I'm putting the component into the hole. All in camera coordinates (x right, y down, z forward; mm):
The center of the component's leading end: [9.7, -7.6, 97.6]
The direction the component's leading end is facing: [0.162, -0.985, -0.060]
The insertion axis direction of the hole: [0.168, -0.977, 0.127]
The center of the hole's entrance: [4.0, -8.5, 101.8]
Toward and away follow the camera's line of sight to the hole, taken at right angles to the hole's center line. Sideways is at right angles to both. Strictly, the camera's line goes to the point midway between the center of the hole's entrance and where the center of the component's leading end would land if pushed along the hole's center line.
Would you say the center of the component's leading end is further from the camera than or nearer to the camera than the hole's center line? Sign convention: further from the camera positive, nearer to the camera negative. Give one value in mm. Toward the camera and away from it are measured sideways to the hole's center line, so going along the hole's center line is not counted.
-4

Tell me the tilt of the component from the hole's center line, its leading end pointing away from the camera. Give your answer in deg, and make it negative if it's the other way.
-11

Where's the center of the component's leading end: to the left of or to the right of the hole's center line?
Right
